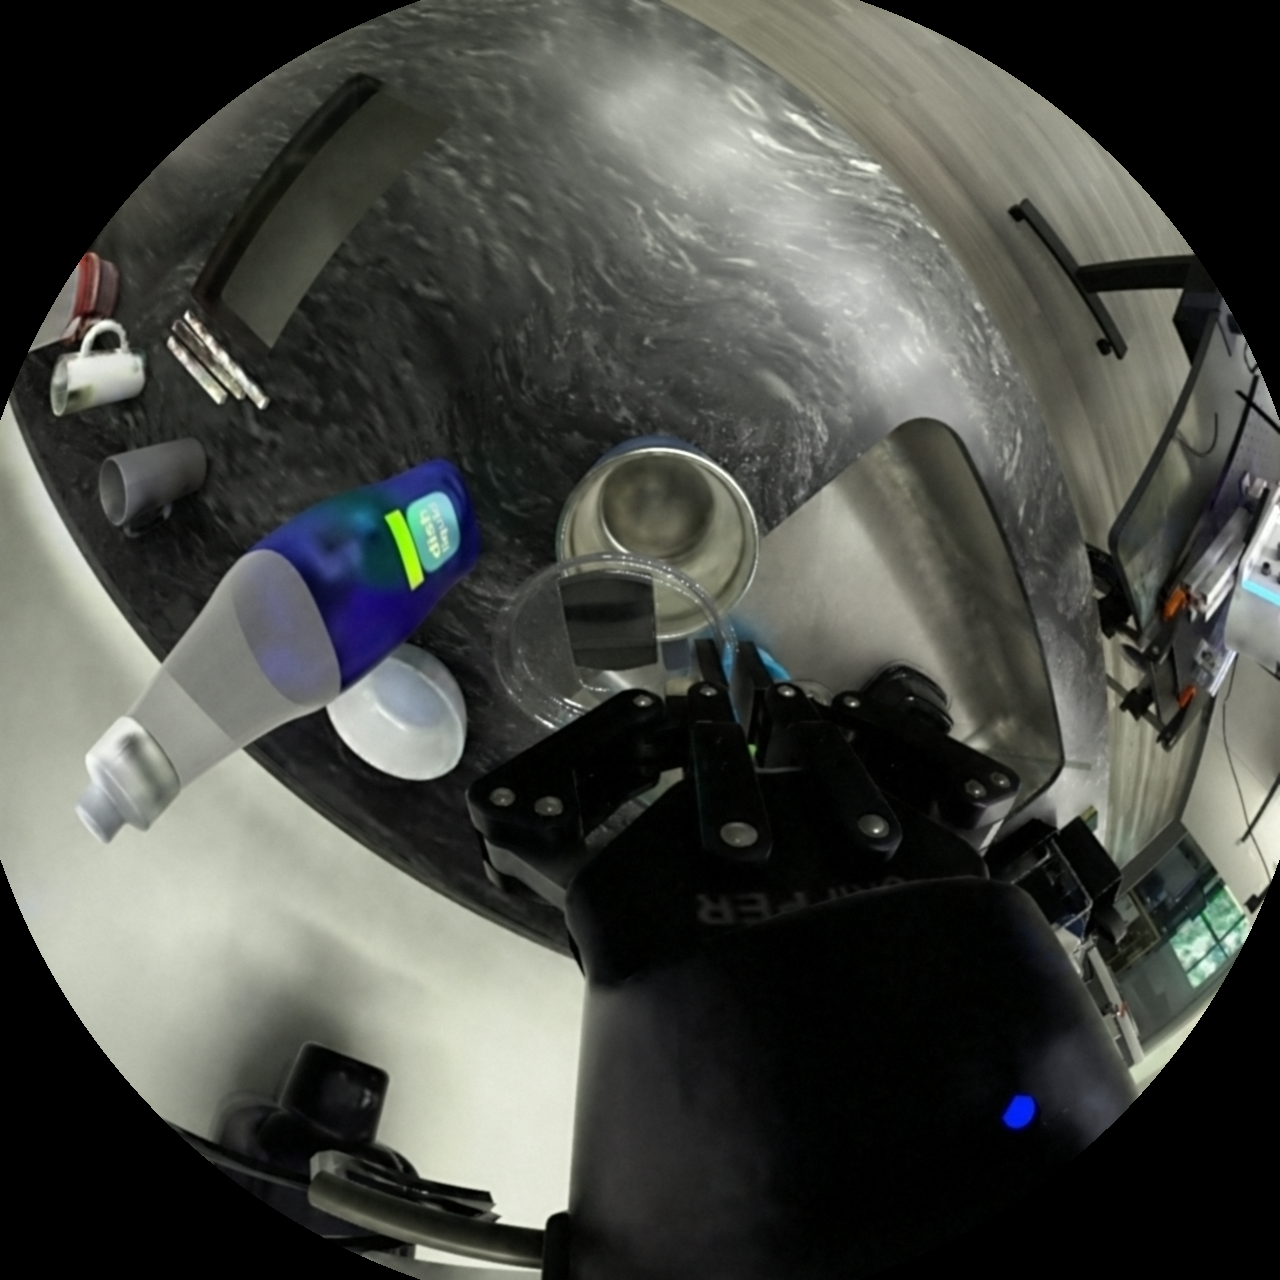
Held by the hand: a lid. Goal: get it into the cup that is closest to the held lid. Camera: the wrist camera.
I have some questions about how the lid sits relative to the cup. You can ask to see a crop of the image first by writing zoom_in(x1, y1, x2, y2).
zoom_in(410, 390, 810, 790)
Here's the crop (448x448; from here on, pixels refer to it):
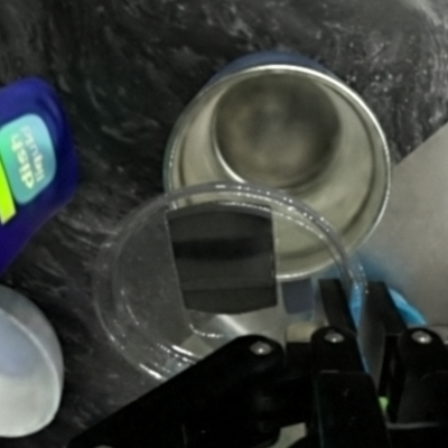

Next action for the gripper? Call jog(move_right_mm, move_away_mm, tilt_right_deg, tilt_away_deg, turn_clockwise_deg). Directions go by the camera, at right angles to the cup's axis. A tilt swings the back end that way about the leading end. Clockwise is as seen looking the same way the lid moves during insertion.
jog(15.7, -26.6, 0, -10, 0)

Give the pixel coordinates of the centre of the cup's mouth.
(278, 180)

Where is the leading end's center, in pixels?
(230, 282)

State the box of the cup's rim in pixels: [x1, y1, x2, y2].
[171, 71, 385, 276]

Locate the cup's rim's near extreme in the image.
(284, 71)

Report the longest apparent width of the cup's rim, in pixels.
214

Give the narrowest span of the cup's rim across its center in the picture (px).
203

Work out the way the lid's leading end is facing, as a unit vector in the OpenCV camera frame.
[0.03, -0.62, 0.79]

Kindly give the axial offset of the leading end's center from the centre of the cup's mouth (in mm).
35

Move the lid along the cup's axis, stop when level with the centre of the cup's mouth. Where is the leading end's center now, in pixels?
(236, 241)

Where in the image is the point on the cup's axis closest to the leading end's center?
(281, 211)

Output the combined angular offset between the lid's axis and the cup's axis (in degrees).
10.3
